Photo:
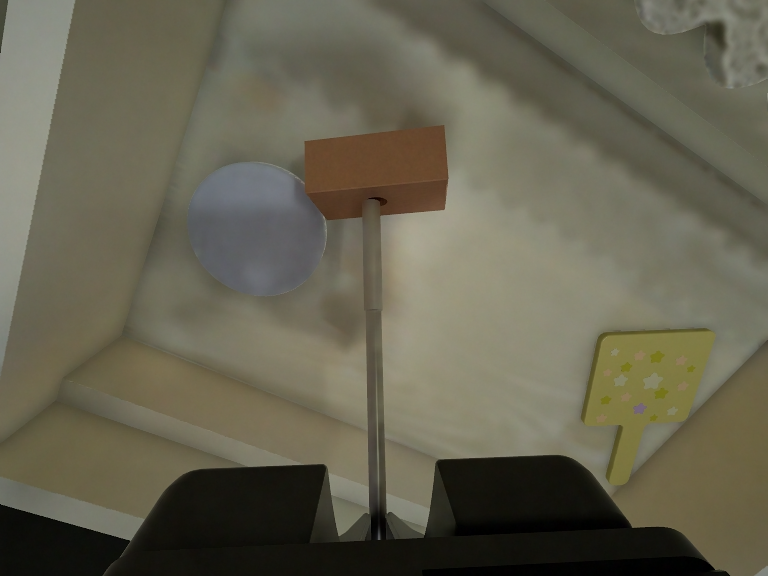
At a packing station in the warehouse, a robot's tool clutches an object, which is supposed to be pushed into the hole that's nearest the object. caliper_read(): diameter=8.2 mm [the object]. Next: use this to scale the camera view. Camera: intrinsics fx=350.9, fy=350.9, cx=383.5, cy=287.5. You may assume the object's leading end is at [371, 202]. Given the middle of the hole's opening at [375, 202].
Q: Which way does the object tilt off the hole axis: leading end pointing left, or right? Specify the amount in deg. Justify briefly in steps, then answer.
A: Leading end at [371, 202]
50 mm back along its center line: [373, 311]
If it were straight, that would be at [375, 311]
The difference has a component of 1.7 px left
At about 2.3 px/mm, that's 1.7 / 2.3 = 0.7 mm
Its tail end leans asin(0.7 / 50) = 1° that way, so its leading end points right
Final answer: right, 1°
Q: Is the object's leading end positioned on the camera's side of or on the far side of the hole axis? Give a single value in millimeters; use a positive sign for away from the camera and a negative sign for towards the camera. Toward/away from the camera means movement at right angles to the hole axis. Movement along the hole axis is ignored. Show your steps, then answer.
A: Leading end at [371, 202], hole at [375, 202]
Gap along the axis ≈ 3.0 mm
Pushed straight in, it lands at [370, 196]
Its miss has a component of 5.5 px towards the camera
Scale that way ≈ 0.9 px/mm
Offset = 5.5 / 0.9 = 6.1 mm
Final answer: -6.1
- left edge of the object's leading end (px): [362, 203]
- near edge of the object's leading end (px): [370, 199]
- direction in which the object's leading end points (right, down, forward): [-0.03, -0.98, 0.18]
